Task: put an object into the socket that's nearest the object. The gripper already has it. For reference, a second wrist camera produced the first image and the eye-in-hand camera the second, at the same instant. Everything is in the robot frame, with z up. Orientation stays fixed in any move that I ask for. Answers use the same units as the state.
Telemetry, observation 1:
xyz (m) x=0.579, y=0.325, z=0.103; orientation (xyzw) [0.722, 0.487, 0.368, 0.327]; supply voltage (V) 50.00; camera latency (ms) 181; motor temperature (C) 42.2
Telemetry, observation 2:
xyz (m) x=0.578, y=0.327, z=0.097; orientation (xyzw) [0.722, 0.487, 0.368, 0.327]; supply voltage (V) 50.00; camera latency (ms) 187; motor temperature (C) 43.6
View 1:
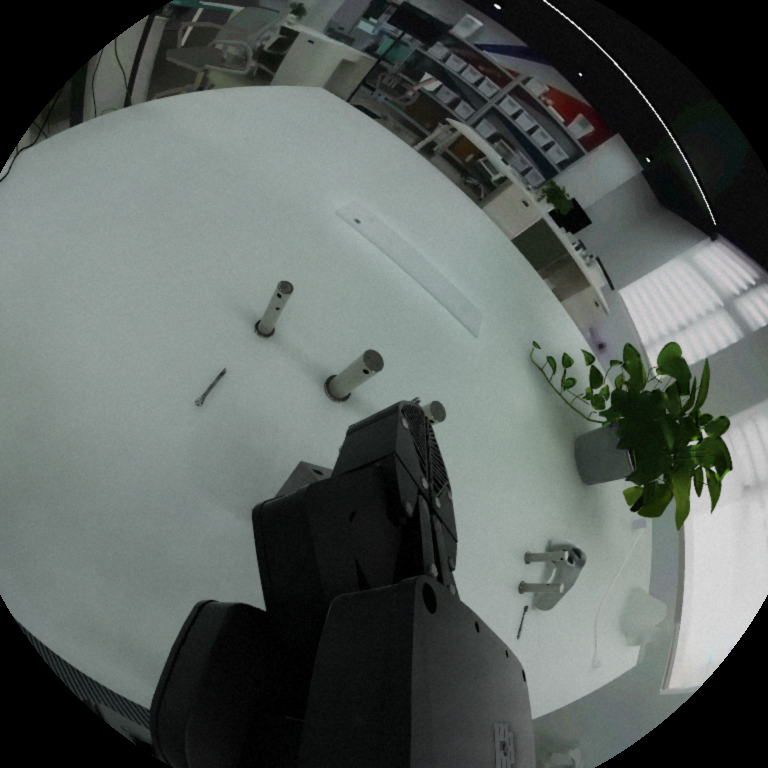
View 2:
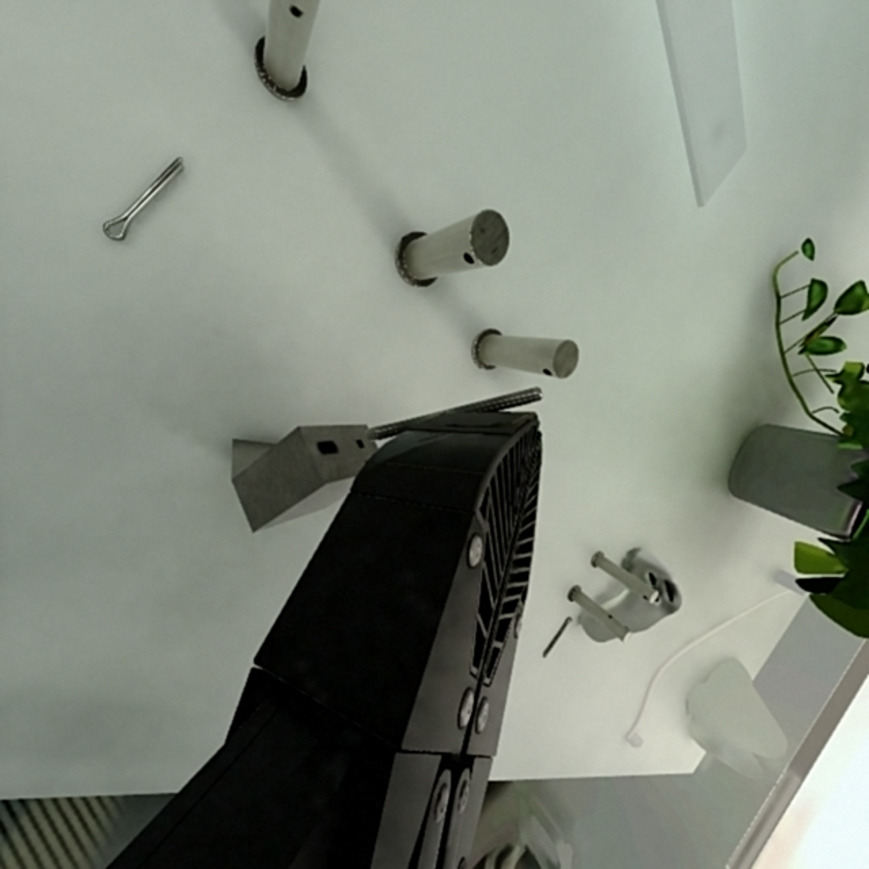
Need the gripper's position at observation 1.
x=0.579, y=0.325, z=0.103
